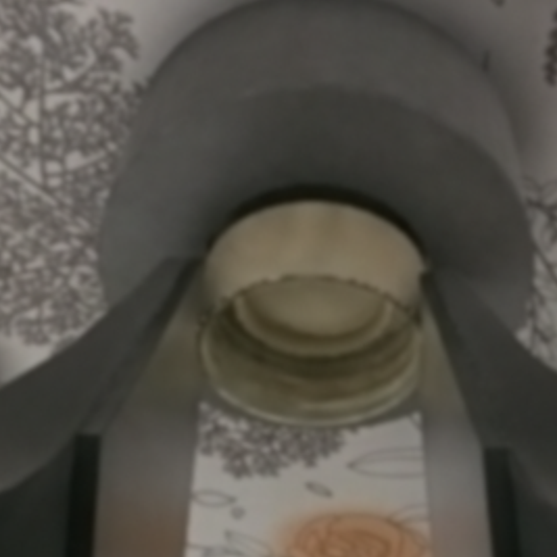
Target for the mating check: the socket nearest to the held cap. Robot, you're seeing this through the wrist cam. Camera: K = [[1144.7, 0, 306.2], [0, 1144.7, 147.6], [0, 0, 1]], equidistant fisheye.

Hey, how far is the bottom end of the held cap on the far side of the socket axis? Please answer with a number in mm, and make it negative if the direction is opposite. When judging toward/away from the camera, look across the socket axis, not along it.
-3.0
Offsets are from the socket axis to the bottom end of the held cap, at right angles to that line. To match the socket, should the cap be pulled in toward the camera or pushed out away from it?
Pushed out
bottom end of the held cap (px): (315, 281)
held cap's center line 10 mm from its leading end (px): (313, 337)
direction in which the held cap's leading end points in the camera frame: [0.03, -0.64, 0.76]
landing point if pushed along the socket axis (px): (316, 263)
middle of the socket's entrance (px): (314, 279)
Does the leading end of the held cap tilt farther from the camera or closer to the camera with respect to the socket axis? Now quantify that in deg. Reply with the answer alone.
8 deg closer
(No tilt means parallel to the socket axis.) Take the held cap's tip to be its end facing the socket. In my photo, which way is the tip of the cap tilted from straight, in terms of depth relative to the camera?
Toward the camera
